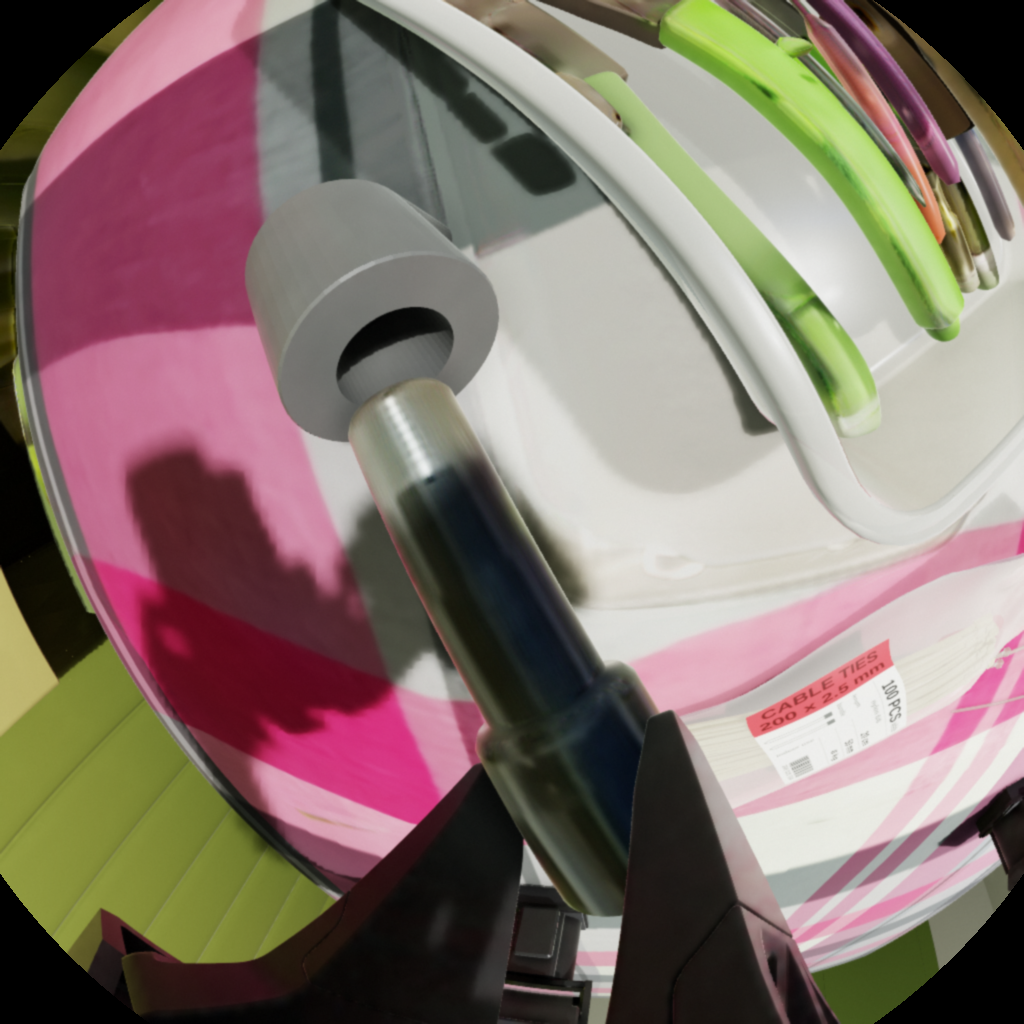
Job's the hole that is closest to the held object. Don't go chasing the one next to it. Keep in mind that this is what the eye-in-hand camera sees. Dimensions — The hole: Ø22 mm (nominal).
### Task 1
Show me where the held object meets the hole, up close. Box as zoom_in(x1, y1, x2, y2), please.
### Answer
zoom_in(90, 100, 690, 700)
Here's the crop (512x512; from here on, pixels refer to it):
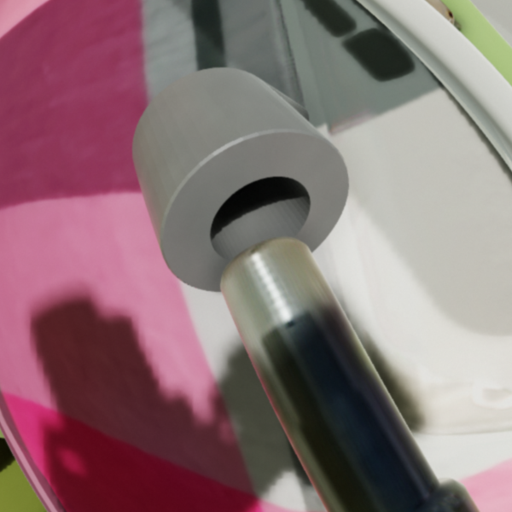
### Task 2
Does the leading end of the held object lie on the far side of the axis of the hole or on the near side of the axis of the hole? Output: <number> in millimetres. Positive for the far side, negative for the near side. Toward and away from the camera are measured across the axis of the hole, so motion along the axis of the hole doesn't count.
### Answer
+9.0
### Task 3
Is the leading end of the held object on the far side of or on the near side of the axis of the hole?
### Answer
Far side
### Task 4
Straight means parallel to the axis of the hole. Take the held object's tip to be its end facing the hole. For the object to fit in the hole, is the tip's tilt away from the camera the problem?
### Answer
No
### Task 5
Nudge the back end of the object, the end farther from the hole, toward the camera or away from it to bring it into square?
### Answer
Toward the camera
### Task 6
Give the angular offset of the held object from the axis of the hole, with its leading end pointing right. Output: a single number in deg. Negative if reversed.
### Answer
+5
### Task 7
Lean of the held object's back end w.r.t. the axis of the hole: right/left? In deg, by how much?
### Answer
5 deg left
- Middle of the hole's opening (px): (262, 222)
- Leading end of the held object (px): (263, 265)
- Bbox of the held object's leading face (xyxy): [217, 234, 306, 293]
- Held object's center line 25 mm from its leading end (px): (313, 367)
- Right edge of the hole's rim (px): (309, 194)
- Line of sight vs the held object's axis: 61 deg
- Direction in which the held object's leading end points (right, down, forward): [-0.47, -0.87, 0.17]
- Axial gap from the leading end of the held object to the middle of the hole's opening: 2.9 mm
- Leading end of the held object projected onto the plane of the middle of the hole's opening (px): (257, 256)
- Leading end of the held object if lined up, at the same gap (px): (267, 231)
